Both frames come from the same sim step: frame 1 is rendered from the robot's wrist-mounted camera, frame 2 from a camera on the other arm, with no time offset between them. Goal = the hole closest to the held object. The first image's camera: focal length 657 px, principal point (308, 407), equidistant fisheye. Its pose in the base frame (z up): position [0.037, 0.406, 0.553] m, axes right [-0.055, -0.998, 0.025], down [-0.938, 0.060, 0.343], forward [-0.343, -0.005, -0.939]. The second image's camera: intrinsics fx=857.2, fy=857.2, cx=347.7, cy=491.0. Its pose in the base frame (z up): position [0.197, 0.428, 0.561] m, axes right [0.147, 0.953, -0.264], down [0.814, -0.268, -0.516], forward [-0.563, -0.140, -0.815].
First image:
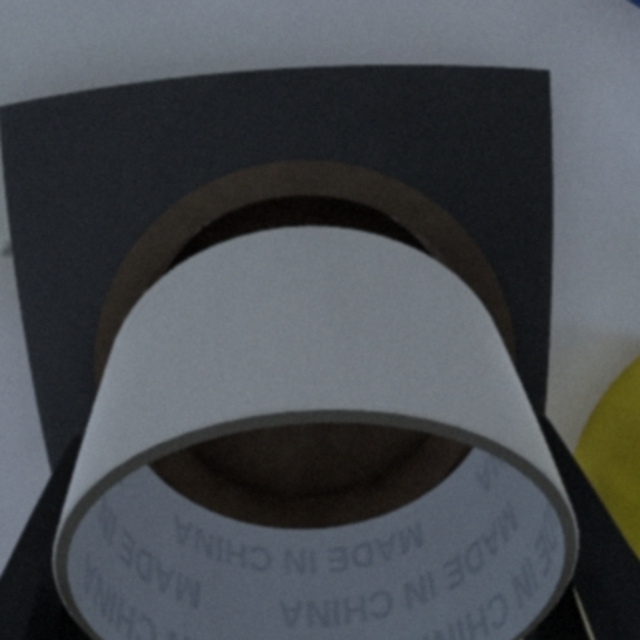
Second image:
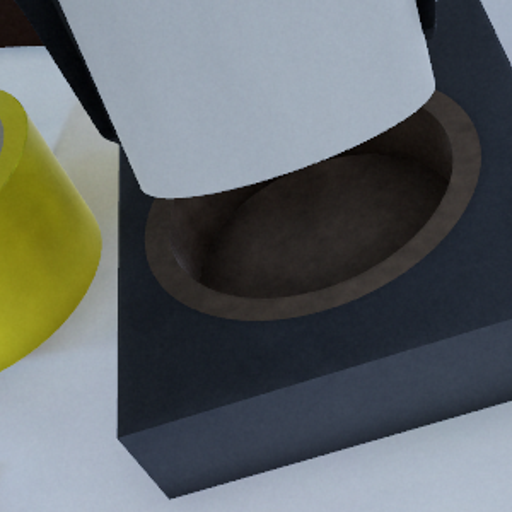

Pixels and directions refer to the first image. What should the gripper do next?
Tilt the held object's rear end 21° closer to the camera, pivoting on its leading end. Then push it straight in.
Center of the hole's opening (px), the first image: (306, 381)
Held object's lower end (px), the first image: (308, 410)
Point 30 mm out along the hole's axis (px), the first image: (309, 432)
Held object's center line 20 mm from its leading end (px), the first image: (312, 485)
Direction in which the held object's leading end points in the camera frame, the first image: [-0.04, -0.66, 0.75]
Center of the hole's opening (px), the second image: (305, 187)
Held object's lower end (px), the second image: (285, 133)
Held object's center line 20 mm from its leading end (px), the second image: (258, 52)
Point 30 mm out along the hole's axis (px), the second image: (269, 90)
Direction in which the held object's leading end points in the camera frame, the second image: [0.29, 0.78, 0.56]
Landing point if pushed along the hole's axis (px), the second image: (305, 186)
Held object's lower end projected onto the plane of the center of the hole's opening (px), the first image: (306, 384)
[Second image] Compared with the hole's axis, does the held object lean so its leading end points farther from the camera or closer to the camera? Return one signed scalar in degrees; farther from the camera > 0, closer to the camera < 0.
-21
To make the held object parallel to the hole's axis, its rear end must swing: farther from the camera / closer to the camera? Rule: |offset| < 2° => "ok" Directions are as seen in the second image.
Closer
